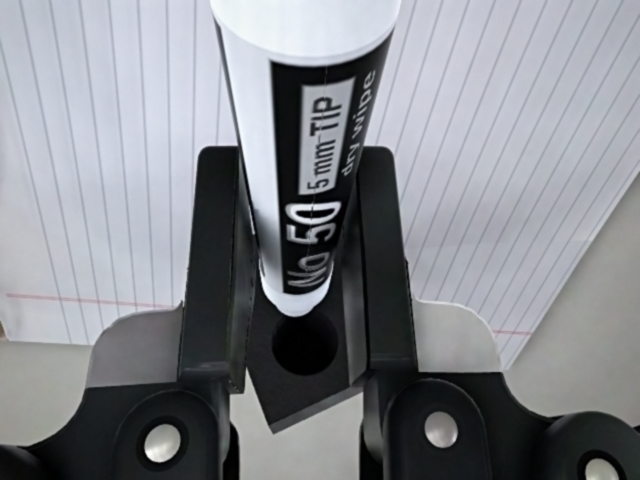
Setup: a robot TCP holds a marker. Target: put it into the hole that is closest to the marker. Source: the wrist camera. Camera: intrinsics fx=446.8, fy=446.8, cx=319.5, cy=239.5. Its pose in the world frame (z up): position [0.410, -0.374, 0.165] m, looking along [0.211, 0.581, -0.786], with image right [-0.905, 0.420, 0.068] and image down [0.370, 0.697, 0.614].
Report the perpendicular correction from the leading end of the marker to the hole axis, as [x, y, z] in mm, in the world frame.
[-0.3, 5.2, 9.4]
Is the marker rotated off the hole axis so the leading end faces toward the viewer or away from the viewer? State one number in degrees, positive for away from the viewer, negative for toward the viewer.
1
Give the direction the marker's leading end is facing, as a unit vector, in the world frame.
[0.41, 0.80, -0.44]
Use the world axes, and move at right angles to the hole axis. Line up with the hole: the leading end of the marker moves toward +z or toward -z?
+z
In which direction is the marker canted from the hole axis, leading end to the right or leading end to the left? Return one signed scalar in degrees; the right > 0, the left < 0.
0
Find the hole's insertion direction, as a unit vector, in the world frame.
[0.41, 0.81, -0.43]
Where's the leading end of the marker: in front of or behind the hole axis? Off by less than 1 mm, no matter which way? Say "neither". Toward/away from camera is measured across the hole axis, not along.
behind
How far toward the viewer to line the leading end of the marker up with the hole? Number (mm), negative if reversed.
10.2
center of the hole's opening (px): (304, 340)
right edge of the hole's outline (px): (338, 342)
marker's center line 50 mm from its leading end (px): (298, 201)
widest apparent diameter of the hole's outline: 67 px
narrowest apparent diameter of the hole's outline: 67 px
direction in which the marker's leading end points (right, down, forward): [-0.06, 0.44, 0.90]
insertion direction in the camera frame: [-0.06, 0.45, 0.89]
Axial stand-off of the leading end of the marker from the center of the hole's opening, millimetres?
Hard to tell when looking along the axis: probably 3 to 17 mm. A side view would settle it.
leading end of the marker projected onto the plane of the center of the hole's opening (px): (294, 305)
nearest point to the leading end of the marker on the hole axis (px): (305, 332)
